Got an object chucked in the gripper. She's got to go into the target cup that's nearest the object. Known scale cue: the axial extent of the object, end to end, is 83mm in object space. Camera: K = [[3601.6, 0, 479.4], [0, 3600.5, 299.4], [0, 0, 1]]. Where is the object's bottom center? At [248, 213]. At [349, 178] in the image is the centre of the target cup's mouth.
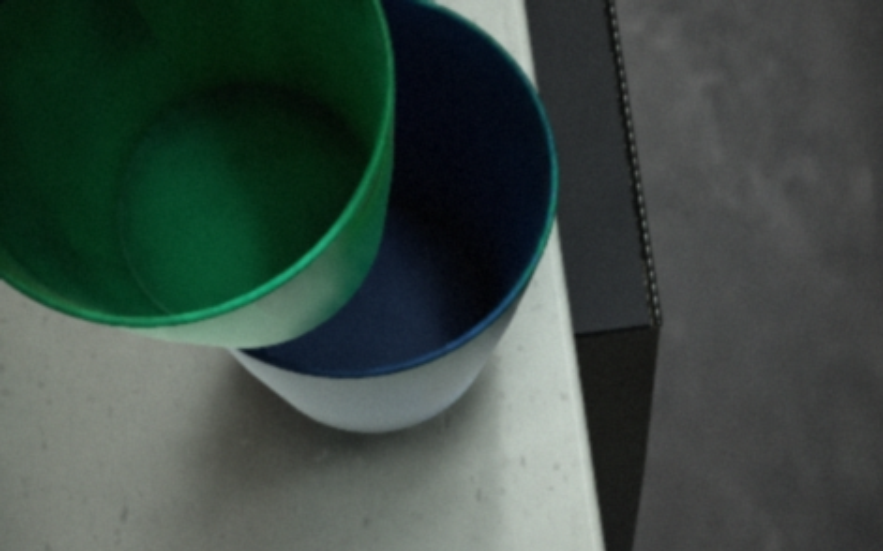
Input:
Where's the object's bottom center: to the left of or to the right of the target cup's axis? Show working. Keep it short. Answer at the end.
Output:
Bottom at [248, 213], target cup at [349, 178]
Gap along the axis ≈ 12.1 mm
Pushed straight in, it lands at [253, 235]
Its miss has a component of 105.9 px left
Scale that way ≈ 5.32 px/mm
Offset = 105.9 / 5.32 = 19.9 mm
=> Left

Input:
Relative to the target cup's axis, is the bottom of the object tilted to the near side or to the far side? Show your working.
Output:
Bottom at [248, 213]
50 mm back along its center line: [194, 142]
If it were straight, that would be at [223, 113]
The difference has a component of 21.6 px to the near side
At about 5.42 px/mm, that's 21.6 / 5.42 = 4.0 mm
Its top leans asin(4.0 / 50) = 5° that way, so its bottom points to the far side
=> Far side

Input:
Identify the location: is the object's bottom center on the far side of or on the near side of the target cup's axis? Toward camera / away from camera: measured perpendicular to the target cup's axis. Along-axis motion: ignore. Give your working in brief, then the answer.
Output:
Bottom at [248, 213], target cup at [349, 178]
Gap along the axis ≈ 12.1 mm
Pushed straight in, it lands at [253, 235]
Its miss has a component of 36.3 px to the near side
Scale that way ≈ 4.98 px/mm
Offset = 36.3 / 4.98 = 7.3 mm
=> Near side

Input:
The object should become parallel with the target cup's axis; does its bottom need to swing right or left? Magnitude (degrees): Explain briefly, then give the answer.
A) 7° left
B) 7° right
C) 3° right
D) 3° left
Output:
Bottom at [248, 213]
50 mm back along its center line: [194, 142]
If it were straight, that would be at [223, 113]
The difference has a component of 34.1 px left
At about 5.85 px/mm, that's 34.1 / 5.85 = 5.8 mm
Its top leans asin(5.8 / 50) = 7° that way, so its bottom points right
=> A
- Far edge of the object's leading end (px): [220, 83]
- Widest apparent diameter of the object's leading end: 279 px
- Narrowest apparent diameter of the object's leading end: 265 px
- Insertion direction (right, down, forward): [0.02, 0.32, 0.95]
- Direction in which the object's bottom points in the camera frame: [0.12, 0.22, 0.97]
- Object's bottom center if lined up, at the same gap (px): [346, 155]
